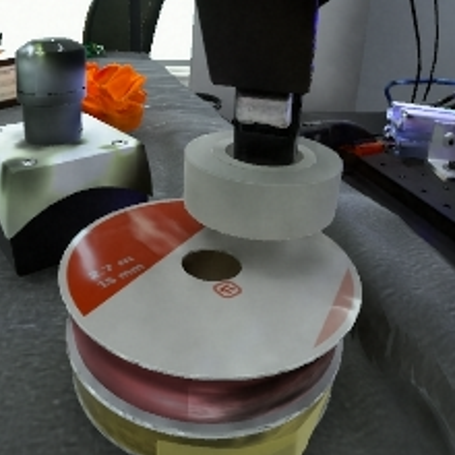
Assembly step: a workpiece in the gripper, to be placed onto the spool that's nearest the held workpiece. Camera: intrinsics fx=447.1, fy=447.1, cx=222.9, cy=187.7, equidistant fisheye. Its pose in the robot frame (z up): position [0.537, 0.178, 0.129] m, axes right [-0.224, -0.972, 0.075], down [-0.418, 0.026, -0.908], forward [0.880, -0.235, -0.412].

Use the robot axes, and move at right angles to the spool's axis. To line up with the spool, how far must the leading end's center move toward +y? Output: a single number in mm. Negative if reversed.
20.4
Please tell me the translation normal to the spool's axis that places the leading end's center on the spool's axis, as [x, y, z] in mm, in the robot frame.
[-17.3, 20.4, 0.0]
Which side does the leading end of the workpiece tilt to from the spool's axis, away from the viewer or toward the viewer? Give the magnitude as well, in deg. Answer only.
0 degrees
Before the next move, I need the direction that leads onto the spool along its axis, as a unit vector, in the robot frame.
[0.00, 0.00, -1.00]
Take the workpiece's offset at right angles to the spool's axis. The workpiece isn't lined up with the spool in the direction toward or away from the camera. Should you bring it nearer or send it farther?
Nearer
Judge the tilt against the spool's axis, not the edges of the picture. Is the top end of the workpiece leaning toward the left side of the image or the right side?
Left side
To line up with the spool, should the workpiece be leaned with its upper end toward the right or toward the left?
Its upper end should be leaned toward the right.
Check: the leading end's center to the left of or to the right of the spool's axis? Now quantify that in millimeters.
right, 14.2 mm
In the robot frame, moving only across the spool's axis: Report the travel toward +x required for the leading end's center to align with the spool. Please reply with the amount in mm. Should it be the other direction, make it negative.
-17.3
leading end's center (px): (259, 202)
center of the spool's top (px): (211, 262)
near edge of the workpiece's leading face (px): (259, 241)
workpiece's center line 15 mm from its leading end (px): (263, 163)
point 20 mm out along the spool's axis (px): (215, 208)
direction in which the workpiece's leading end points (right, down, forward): [-0.05, 0.91, 0.41]
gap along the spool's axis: 12.7 mm
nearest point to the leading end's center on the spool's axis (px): (214, 229)
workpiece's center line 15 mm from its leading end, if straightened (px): (264, 163)
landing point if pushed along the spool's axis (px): (256, 233)
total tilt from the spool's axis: 2 degrees
